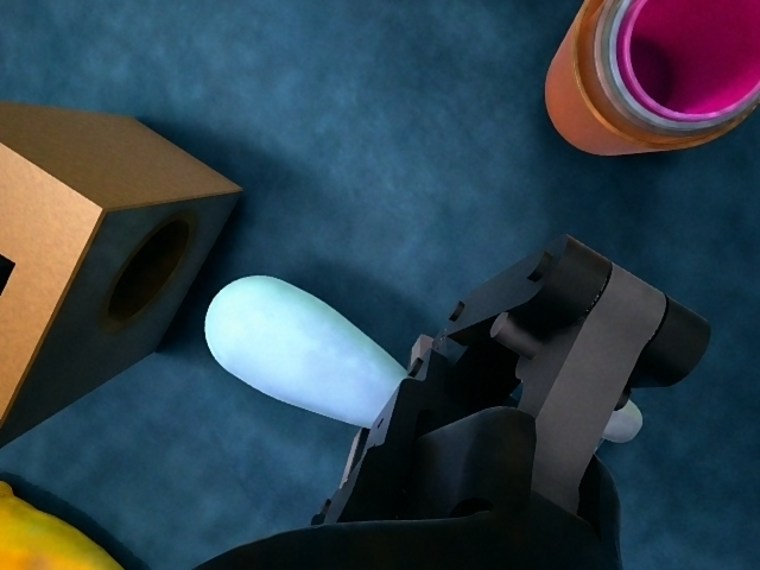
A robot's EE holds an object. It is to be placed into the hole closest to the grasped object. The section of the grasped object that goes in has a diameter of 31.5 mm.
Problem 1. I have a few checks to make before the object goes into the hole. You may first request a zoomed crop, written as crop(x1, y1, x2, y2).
crop(10, 70, 420, 480)
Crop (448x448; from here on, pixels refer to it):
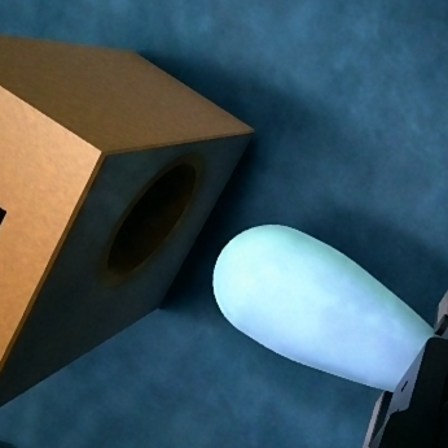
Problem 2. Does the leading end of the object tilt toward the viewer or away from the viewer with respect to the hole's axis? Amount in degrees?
toward, 6.4 degrees
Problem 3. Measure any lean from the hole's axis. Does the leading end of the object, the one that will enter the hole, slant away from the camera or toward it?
toward
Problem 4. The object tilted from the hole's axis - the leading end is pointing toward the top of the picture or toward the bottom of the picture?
down
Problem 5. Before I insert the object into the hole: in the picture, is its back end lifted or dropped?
Lifted
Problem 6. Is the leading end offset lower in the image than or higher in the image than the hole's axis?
higher
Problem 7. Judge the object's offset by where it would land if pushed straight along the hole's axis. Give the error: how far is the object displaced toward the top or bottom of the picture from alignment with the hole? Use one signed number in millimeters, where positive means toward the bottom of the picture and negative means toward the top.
-2.1 mm
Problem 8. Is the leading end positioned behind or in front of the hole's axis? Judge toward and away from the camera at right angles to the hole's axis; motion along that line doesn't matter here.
behind
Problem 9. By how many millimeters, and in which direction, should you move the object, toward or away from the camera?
4.4 mm toward the camera
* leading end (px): (221, 253)
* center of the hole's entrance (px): (154, 219)
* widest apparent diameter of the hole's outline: 136 px
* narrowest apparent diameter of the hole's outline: 44 px
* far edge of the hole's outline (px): (171, 230)
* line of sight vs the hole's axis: 71.8 degrees
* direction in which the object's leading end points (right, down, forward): [-0.86, -0.49, -0.12]
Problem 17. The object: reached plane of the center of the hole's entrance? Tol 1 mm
no
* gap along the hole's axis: 18.2 mm
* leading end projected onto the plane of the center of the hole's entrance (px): (163, 215)
